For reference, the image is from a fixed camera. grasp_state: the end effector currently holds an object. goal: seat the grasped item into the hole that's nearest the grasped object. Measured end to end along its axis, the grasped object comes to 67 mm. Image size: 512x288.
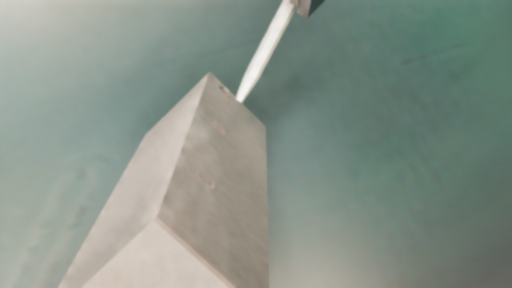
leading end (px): (238, 100)
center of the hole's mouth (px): (218, 127)
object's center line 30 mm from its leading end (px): (287, 7)
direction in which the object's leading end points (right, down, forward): [-0.47, 0.87, 0.16]
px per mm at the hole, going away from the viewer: 0.8
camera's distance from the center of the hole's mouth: 19.1 cm
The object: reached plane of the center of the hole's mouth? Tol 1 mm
no
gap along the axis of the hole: 10 mm
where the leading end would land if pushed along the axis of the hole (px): (215, 123)
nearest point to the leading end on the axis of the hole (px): (241, 104)
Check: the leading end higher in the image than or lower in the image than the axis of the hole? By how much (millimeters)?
higher, 1 mm
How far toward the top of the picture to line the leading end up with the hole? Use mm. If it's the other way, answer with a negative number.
-1
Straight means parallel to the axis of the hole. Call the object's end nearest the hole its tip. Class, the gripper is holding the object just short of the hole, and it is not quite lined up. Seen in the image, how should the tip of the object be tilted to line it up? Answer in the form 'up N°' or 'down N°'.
up 18°
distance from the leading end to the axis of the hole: 2 mm
